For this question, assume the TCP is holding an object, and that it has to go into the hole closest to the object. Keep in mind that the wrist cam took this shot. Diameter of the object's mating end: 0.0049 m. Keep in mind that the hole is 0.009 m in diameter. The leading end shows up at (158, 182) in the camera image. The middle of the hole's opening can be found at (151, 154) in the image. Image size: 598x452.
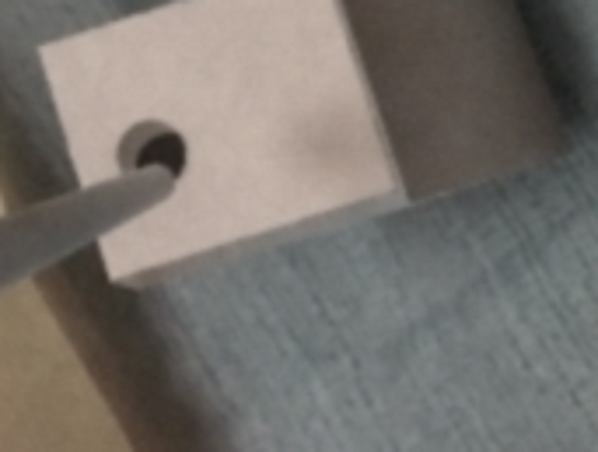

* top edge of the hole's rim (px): (151, 119)
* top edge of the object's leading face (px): (157, 163)
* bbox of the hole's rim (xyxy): [116, 119, 186, 190]
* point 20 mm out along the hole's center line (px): (132, 142)
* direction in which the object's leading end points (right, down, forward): [0.21, 0.04, 0.98]
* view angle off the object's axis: 10 degrees

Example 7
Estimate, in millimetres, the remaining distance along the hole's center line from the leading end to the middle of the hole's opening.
Unclear from nearly end-on: about 3 to 46 mm. A look from the side would settle it.
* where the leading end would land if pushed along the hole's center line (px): (182, 196)

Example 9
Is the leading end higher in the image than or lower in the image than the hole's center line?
lower

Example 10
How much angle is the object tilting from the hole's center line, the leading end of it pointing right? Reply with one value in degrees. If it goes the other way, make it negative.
2

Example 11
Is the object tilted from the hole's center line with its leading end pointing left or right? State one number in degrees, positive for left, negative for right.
-2

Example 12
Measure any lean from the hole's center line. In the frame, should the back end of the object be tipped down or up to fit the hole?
up

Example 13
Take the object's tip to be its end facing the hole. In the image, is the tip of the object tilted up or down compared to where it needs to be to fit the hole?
up

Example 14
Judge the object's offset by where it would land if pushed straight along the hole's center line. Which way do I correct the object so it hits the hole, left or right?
left

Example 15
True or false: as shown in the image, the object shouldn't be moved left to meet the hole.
False
